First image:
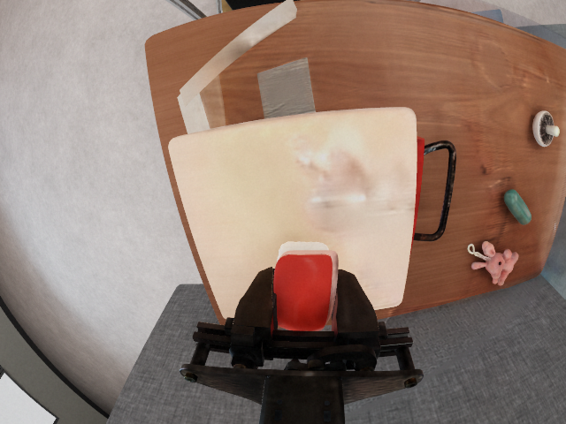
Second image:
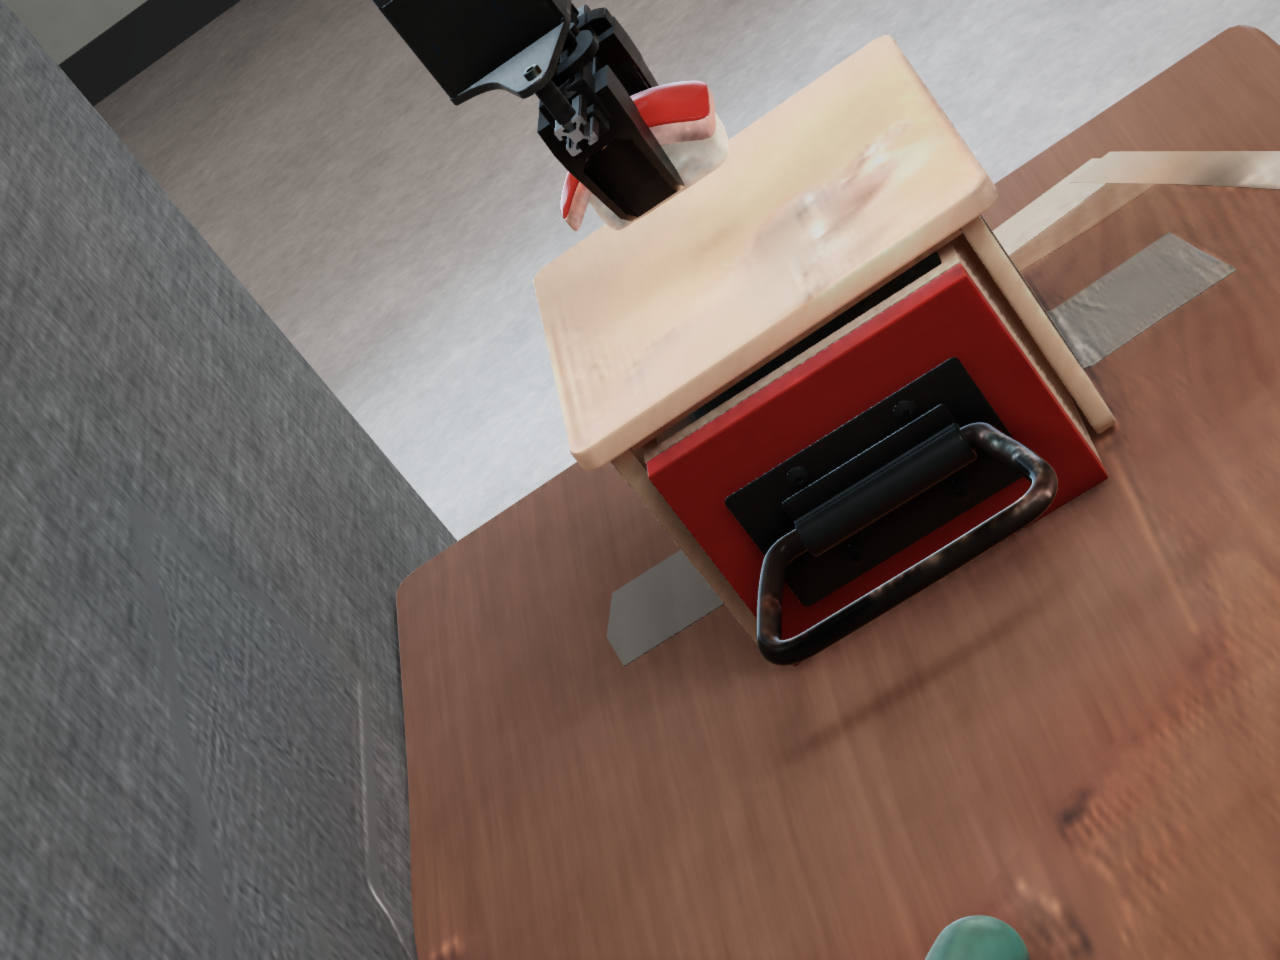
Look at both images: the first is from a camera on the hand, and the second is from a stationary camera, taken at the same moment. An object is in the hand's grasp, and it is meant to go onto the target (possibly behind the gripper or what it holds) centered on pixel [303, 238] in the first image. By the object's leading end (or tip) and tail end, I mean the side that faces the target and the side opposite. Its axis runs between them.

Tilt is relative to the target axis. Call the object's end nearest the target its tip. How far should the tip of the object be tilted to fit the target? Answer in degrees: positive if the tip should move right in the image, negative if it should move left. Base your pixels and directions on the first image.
-2°

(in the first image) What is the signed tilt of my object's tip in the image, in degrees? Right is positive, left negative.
2°

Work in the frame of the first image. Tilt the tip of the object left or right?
Left

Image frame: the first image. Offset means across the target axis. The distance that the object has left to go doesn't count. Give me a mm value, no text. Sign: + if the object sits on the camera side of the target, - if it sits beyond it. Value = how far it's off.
-9.0

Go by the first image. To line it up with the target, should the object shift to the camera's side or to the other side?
the camera's side

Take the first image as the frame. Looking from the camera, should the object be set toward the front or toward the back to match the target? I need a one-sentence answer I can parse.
It should be set toward the front.

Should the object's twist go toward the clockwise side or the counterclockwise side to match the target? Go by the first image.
counterclockwise
